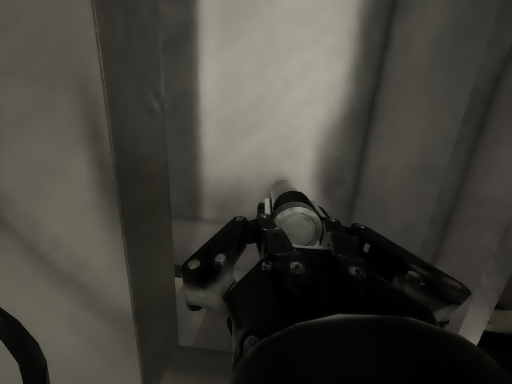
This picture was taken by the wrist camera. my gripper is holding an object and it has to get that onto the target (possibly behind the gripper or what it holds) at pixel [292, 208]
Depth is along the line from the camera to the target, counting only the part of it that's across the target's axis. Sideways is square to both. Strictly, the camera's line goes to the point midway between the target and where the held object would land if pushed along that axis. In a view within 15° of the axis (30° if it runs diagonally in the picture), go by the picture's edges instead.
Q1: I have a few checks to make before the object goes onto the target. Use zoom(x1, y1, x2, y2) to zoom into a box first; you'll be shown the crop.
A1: zoom(220, 180, 320, 280)
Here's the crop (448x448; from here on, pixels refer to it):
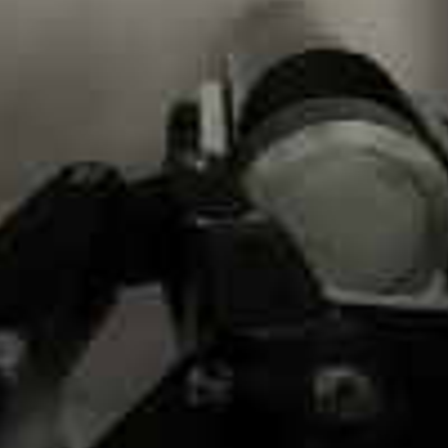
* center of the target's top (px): (322, 129)
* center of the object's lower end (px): (329, 194)
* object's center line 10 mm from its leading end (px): (338, 220)
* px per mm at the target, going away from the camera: 3.9
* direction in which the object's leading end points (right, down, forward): [0.06, -0.28, 0.96]
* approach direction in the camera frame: [0.07, -0.21, 0.98]

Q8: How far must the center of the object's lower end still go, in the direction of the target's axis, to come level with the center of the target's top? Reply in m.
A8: Can't tell exactly from this far: probably 0.027 to 0.046 m. A closer look would settle it.
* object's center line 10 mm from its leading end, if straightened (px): (338, 217)
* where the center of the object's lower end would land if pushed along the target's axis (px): (305, 136)

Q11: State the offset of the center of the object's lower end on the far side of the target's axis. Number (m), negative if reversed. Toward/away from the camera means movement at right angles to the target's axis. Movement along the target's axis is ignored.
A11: 0.000

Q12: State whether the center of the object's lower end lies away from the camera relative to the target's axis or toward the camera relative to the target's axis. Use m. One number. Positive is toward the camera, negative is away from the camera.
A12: 0.000
